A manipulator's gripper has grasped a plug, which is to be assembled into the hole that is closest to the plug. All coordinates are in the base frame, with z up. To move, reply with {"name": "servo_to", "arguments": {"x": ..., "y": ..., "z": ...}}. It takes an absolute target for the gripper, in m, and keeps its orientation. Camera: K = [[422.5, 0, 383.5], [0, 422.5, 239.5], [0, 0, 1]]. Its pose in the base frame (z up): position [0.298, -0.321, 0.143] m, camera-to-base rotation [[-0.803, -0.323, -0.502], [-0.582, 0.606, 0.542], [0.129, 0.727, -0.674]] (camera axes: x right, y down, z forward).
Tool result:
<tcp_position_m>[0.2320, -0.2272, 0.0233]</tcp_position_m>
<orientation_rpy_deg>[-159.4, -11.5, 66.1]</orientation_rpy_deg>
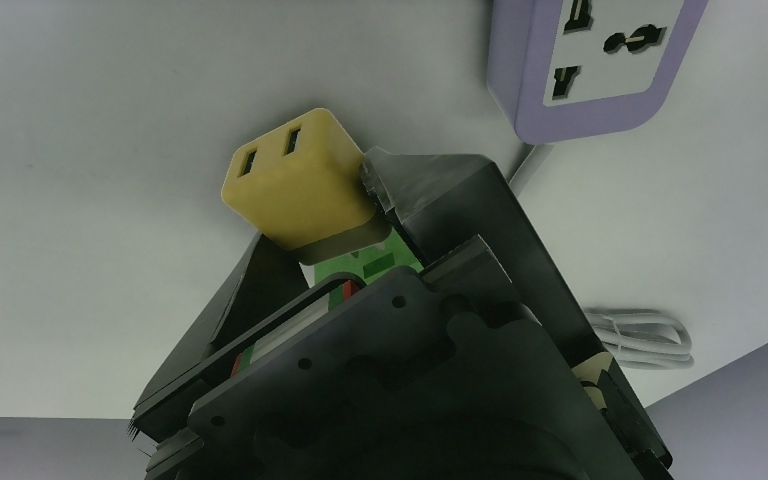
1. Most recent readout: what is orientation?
[-159.4, -11.5, 66.1]
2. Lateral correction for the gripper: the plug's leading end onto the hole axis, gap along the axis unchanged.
{"name": "servo_to", "arguments": {"x": 0.2326, "y": -0.2259, "z": 0.0246}}
